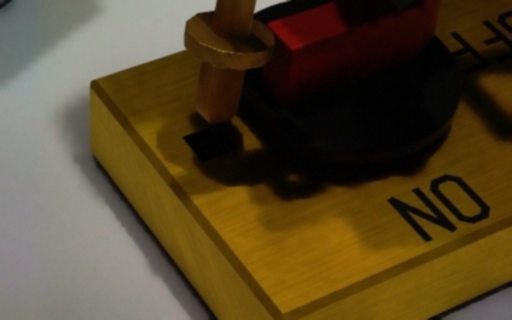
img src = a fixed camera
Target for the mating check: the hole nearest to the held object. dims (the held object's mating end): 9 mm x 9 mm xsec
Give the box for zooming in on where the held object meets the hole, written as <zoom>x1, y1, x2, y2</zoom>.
<zoom>140, 0, 320, 180</zoom>
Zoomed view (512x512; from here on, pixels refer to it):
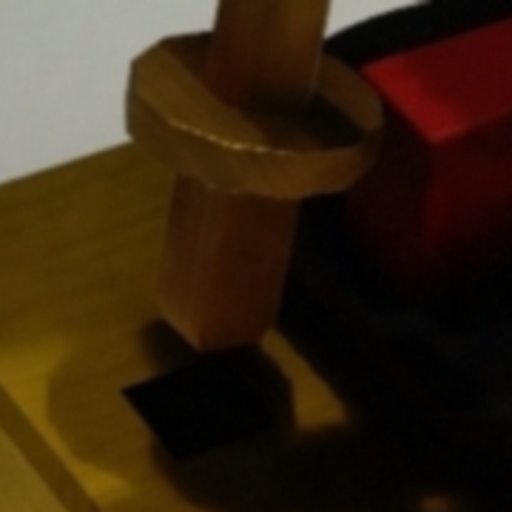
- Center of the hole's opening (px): (198, 407)
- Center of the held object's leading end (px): (210, 331)
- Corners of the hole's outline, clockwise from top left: (126, 392), (217, 359), (271, 422), (179, 456)
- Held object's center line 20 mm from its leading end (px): (245, 153)
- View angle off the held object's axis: 60°
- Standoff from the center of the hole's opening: 12 mm
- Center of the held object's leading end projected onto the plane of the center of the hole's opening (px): (204, 418)
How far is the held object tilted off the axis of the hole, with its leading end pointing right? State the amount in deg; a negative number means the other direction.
-6
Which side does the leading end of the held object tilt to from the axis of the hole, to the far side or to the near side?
Near side
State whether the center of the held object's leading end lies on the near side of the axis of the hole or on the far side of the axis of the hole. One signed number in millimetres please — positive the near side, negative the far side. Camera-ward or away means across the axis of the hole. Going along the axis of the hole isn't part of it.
2
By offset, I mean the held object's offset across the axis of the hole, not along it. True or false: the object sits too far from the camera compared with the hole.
False
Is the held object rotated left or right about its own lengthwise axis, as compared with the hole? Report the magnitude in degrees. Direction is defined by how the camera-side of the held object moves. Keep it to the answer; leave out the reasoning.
1° right
